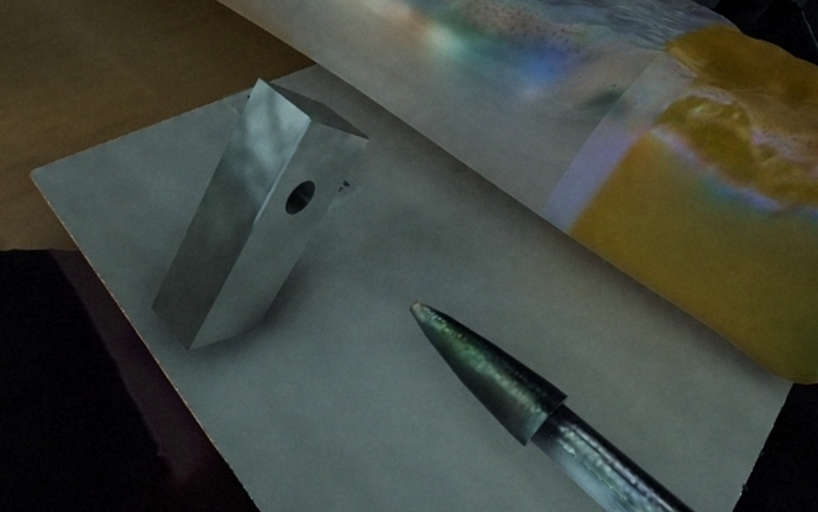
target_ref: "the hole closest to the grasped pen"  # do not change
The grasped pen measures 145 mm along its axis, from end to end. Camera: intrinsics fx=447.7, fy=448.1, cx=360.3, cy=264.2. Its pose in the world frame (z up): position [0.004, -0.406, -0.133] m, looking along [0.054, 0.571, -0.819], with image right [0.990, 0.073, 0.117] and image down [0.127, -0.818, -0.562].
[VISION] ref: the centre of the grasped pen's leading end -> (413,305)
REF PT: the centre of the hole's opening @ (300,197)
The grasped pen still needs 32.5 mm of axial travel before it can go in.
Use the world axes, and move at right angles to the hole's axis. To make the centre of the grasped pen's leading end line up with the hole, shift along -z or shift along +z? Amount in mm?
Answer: +z, 2.0 mm

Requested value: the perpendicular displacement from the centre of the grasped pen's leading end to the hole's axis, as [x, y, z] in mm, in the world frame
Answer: [0.2, 0.2, 2.0]

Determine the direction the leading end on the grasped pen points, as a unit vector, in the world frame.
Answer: [-0.67, 0.71, -0.21]

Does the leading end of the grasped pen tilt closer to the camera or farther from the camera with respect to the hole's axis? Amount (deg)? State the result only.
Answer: farther, 13°

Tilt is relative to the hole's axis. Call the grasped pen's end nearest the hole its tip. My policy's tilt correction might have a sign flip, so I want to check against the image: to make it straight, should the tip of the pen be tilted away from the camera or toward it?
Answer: The tip should be tilted toward the camera.

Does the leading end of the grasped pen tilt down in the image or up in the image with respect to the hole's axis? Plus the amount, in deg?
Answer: down, 1°

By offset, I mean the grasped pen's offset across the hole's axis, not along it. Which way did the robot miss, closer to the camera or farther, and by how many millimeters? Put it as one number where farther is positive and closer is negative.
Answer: +1.5 mm

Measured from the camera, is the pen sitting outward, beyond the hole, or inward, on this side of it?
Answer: Outward

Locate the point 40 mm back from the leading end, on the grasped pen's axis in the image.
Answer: (615,477)

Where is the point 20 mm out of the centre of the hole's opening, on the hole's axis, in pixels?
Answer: (368,257)

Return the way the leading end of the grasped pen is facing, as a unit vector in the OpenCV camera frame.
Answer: [-0.64, -0.55, 0.54]

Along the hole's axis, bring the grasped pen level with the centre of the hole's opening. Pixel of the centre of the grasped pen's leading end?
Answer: (299,204)
